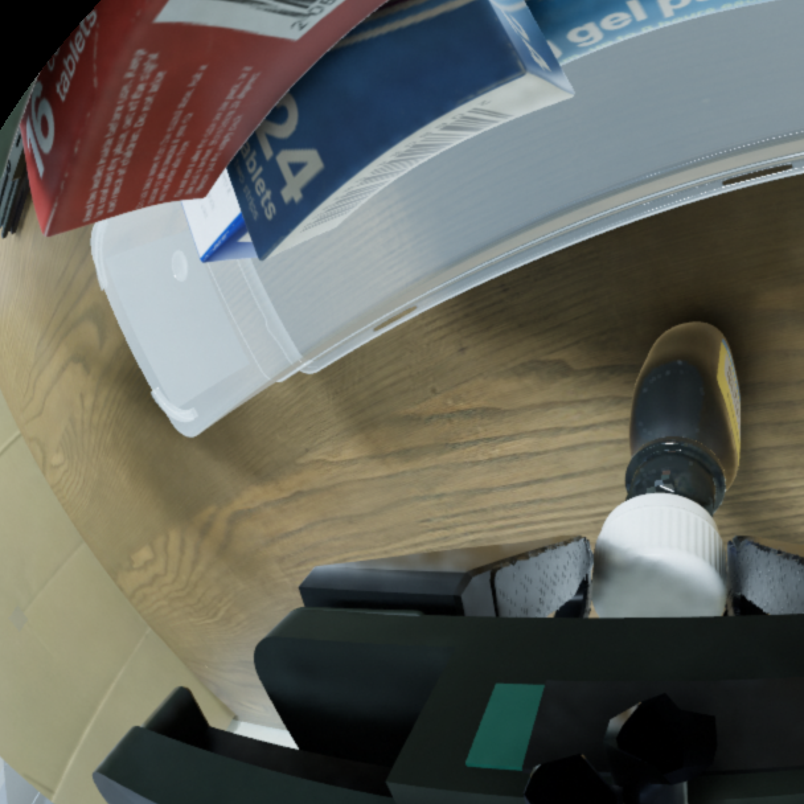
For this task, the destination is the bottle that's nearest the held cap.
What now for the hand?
Tilt the held cap's tail end 7° left, pivoting on its leading end. Shift the held cap 2.4 mm away from the camera. Then guide it straight on.
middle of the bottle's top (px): [667, 516]
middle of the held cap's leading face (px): [660, 541]
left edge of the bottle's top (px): [623, 506]
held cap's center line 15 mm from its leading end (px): [659, 584]
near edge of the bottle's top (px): [676, 479]
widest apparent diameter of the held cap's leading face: 118 px
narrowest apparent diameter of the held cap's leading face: 92 px
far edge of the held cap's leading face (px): [650, 583]
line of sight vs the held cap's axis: 39°
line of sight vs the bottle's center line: 37°
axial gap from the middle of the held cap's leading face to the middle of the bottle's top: 13.4 mm
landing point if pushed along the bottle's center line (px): [667, 509]
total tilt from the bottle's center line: 8°
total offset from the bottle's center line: 2.4 mm
